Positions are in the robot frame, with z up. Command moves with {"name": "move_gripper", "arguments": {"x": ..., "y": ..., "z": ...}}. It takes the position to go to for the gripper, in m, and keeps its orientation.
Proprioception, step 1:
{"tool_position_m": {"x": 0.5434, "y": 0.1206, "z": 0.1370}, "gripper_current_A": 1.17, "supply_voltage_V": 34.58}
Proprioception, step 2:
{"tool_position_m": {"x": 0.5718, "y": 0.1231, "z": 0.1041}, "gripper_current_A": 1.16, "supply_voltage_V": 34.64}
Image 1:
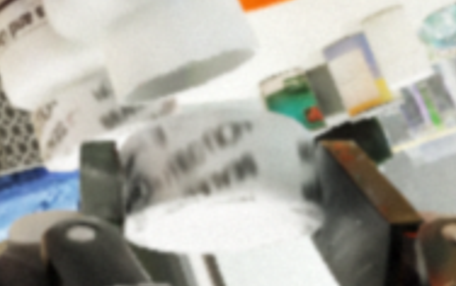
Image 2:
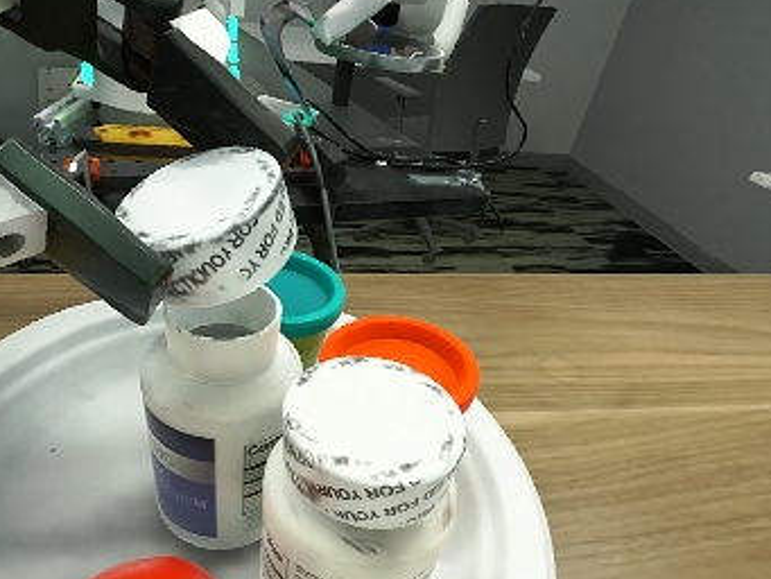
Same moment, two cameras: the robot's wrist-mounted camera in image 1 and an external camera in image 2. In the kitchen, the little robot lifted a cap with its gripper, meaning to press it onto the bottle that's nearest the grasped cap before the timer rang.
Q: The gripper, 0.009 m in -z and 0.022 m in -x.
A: {"name": "move_gripper", "arguments": {"x": 0.5498, "y": 0.1231, "z": 0.0951}}

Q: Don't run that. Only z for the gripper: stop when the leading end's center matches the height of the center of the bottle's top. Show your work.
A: Now at {"x": 0.5718, "y": 0.1231, "z": 0.1041}
Move by {"x": 0.0000, "y": 0.0000, "z": -0.0142}
x: 0.5718 + 0.0000 = 0.5718
y: 0.1231 + 0.0000 = 0.1231
z: 0.1041 - 0.0142 = 0.0899
Final answer: {"name": "move_gripper", "arguments": {"x": 0.5718, "y": 0.1231, "z": 0.0899}}

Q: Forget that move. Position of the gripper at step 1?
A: {"x": 0.5434, "y": 0.1206, "z": 0.1370}

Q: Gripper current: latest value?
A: 1.16 A
